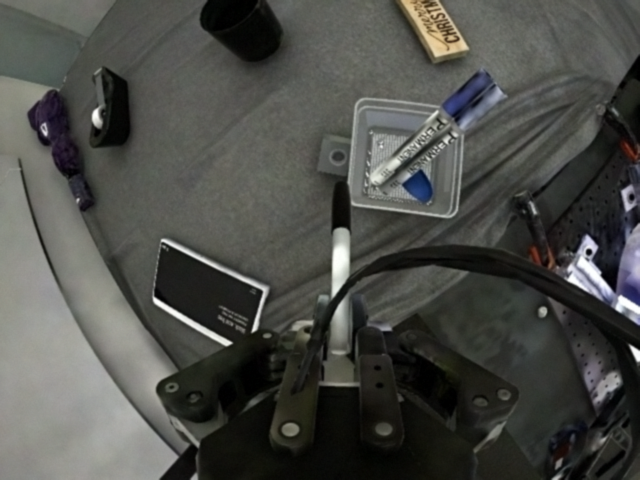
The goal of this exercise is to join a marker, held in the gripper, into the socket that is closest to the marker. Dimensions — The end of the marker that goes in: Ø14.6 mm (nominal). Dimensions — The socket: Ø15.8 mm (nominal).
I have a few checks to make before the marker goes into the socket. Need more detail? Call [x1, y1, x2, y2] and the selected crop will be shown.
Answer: [260, 140, 380, 260]
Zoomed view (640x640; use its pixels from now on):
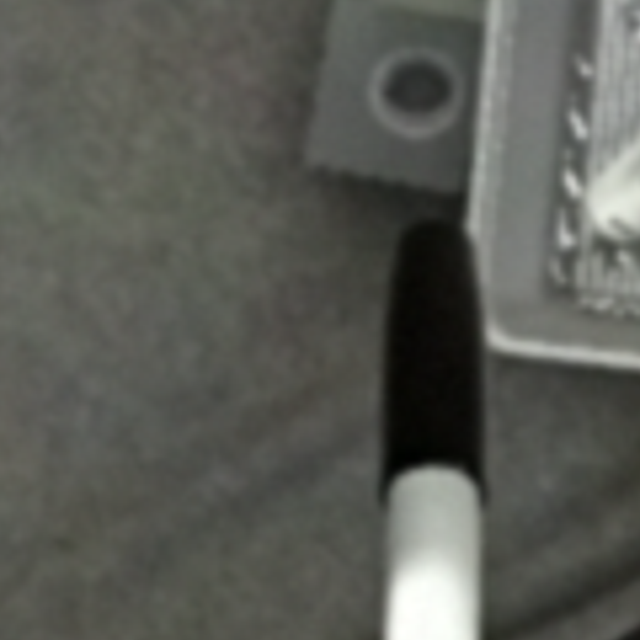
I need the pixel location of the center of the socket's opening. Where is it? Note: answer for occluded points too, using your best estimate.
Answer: (417, 92)
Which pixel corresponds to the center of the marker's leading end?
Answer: (435, 246)
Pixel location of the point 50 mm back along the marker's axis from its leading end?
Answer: (433, 486)
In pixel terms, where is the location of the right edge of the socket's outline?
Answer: (456, 92)
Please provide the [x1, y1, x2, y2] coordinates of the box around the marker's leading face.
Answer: [393, 213, 476, 278]
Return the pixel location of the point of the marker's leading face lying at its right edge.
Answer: (477, 246)
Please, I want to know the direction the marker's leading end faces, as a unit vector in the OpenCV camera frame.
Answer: [0.06, -0.77, 0.64]
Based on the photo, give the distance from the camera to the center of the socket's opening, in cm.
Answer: 31.3 cm
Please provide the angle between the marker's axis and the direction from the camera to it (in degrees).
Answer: 39°
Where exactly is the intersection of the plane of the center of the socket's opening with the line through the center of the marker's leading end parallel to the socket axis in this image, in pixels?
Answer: (431, 103)
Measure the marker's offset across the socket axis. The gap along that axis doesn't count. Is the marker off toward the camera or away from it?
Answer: away
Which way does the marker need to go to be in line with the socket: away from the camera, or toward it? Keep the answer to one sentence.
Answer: It needs to go toward the camera.
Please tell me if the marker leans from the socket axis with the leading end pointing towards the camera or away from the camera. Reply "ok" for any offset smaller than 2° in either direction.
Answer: towards
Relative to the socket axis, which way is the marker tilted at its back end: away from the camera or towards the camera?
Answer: away
